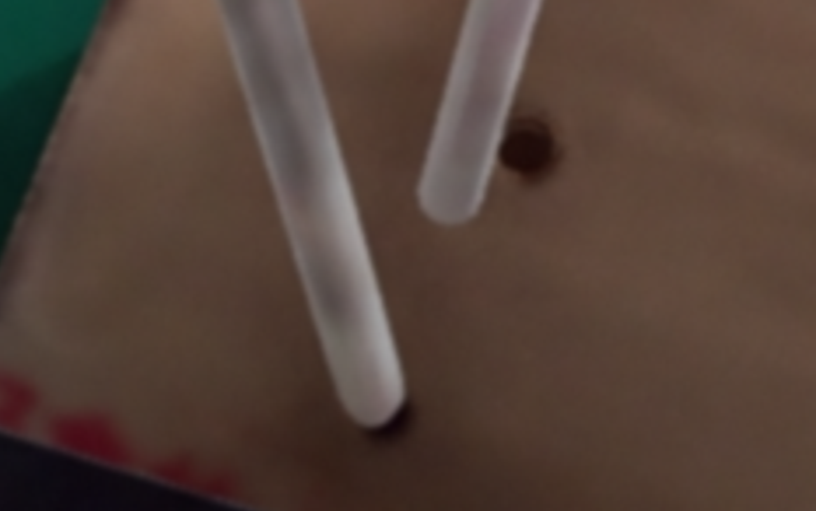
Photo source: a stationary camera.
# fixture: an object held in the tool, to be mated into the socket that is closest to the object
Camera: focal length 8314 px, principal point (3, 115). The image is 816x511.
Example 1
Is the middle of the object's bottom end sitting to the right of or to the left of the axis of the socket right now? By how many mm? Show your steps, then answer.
Leading end at (449, 197), socket at (524, 145)
Gap along the axis ≈ 11.2 mm
Pushed straight in, it lands at (450, 234)
Its miss has a component of 75.9 px left
Scale that way ≈ 13.15 px/mm
Offset = 75.9 / 13.15 = 5.8 mm
Answer: left, 5.8 mm
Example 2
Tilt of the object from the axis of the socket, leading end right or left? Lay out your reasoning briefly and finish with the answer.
Leading end at (449, 197)
30 mm back along its center line: (481, 83)
If it were straight, that would be at (445, 89)
The difference has a component of 36.2 px right
At about 14.04 px/mm, that's 36.2 / 14.04 = 2.6 mm
Its upper end leans asin(2.6 / 30) = 5° that way, so its leading end points left
Answer: left
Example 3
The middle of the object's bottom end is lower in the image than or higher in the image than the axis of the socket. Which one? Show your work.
Leading end at (449, 197), socket at (524, 145)
Gap along the axis ≈ 11.2 mm
Pushed straight in, it lands at (450, 234)
Its miss has a component of 87.9 px toward the bottom of the picture
Scale that way ≈ 12.68 px/mm
Offset = 87.9 / 12.68 = 6.9 mm
Answer: lower
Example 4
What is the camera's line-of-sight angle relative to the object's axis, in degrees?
16°
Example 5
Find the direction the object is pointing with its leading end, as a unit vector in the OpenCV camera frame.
[-0.03, 0.28, 0.96]
